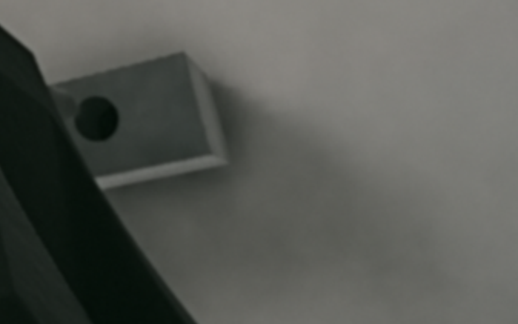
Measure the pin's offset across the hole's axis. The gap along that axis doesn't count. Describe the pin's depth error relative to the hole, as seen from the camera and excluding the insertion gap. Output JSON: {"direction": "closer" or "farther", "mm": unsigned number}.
{"direction": "farther", "mm": 1.6}
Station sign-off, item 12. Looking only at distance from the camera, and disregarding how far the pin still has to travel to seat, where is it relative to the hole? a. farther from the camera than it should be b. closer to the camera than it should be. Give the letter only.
a
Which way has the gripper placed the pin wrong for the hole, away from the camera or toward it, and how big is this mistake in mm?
Away from the camera, 1.6 mm.
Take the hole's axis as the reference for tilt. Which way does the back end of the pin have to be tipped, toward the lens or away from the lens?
Toward the lens
